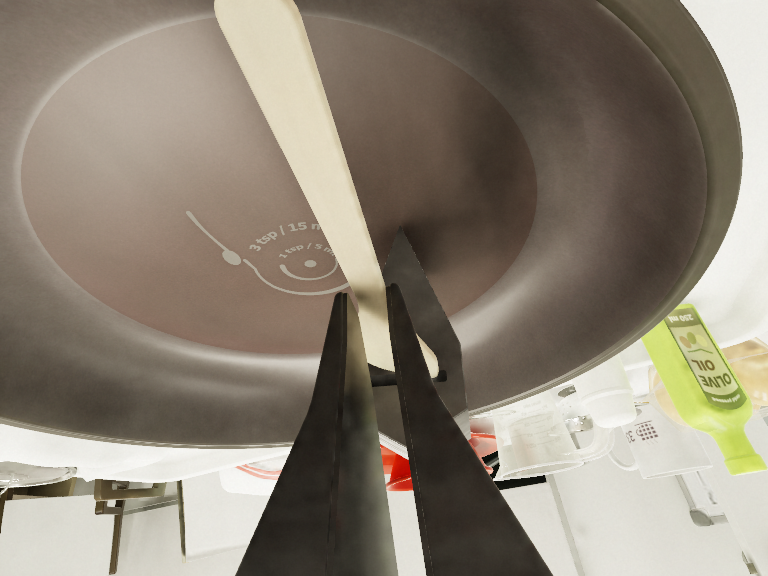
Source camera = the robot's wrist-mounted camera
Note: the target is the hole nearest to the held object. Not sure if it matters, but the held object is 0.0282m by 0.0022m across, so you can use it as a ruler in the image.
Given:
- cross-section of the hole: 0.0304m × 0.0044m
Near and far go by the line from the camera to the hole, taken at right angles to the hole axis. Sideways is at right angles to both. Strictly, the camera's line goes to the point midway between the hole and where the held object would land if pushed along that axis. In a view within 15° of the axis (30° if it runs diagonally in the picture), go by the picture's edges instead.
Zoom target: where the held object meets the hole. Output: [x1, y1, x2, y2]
[290, 170, 520, 400]
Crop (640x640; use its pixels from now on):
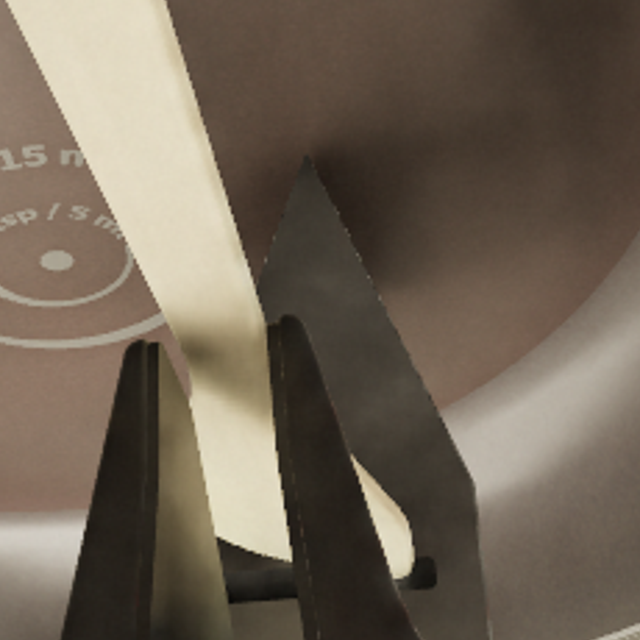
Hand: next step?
Tilt the held object's back end 2° further from the camera, pivoting on its leading end. Roll it 17° anticlockwise, as seen from its back end. Shift the held object 2.0 mm nearer to the camera. Then push it straight in.
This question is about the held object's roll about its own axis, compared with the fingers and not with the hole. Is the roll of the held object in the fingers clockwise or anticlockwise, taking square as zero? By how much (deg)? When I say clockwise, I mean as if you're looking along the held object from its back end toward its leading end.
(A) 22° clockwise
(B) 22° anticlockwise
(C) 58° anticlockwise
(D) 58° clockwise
A
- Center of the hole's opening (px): x=322, y=580
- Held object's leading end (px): x=312, y=559
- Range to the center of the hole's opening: 15.8 cm
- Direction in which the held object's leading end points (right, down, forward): [0.16, 0.48, 0.86]
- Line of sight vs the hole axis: 20°
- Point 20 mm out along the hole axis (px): x=297, y=527
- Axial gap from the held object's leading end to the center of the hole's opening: 3.6 mm
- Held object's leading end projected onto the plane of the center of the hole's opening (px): x=316, y=568
